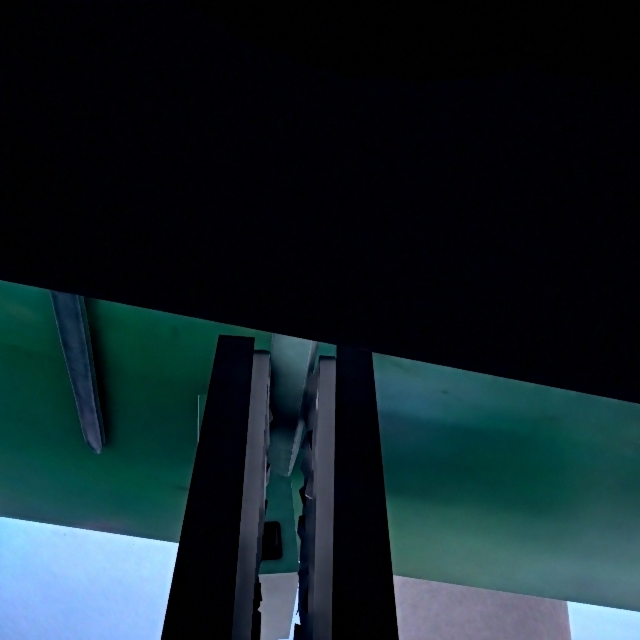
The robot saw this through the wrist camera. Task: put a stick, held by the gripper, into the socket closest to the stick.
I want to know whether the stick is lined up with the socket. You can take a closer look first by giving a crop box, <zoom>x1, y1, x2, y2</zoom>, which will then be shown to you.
<zoom>110, 290, 450, 630</zoom>
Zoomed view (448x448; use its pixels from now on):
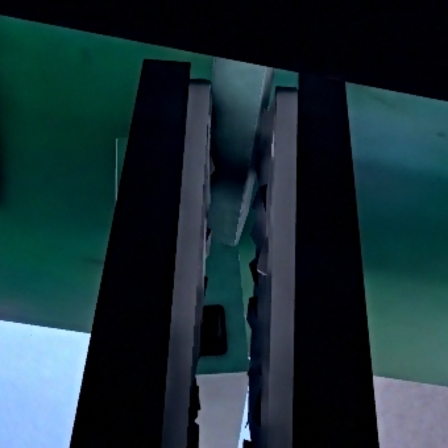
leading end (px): (222, 222)
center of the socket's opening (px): (200, 330)
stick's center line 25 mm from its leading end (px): (240, 94)
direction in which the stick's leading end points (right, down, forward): [-0.12, 0.64, 0.76]
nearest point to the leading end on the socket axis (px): (209, 217)
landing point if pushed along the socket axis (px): (211, 335)
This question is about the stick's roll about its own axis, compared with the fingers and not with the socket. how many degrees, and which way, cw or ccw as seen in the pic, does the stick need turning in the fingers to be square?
16° ccw
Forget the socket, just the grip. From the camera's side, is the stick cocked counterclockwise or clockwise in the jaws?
clockwise
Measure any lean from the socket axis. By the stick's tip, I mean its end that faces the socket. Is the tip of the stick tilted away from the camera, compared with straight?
Yes
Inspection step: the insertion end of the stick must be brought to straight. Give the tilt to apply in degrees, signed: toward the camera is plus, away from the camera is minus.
4°
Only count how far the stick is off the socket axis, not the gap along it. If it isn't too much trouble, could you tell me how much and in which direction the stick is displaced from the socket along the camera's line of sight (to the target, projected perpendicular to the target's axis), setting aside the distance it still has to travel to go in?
0.6 mm toward the camera
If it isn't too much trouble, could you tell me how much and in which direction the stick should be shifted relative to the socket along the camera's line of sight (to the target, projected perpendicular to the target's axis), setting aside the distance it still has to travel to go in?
0.6 mm away from the camera
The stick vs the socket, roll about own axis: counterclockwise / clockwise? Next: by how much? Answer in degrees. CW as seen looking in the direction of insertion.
clockwise, 21°
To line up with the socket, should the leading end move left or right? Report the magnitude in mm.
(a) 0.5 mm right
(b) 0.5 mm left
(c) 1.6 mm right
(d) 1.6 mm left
d
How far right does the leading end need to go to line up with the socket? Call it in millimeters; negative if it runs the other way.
-1.6
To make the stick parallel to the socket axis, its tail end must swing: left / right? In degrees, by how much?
left, 1°
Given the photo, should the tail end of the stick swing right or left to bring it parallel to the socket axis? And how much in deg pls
left, 1°
